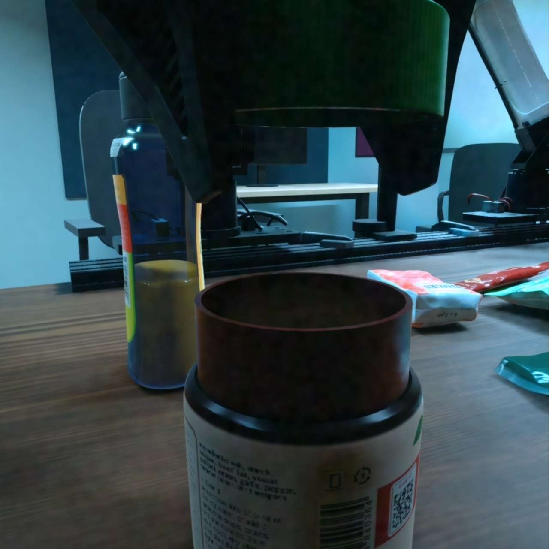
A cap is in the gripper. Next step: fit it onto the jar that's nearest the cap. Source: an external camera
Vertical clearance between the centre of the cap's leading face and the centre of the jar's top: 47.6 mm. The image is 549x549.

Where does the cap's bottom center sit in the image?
(317, 120)

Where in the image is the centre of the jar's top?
(301, 295)

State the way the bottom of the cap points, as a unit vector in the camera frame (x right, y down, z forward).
[-0.01, 0.97, 0.23]

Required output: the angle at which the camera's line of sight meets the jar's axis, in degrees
75

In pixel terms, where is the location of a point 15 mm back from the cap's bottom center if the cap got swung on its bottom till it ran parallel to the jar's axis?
(318, 63)

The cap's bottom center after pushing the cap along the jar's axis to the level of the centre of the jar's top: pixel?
(316, 282)

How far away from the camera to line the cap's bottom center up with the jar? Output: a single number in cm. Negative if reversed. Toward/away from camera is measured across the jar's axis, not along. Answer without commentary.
-1.5

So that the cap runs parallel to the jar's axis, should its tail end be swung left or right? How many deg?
1° left

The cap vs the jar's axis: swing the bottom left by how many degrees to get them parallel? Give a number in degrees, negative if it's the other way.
-1

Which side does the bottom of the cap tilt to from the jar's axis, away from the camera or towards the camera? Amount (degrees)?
0°

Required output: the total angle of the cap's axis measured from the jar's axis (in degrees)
1
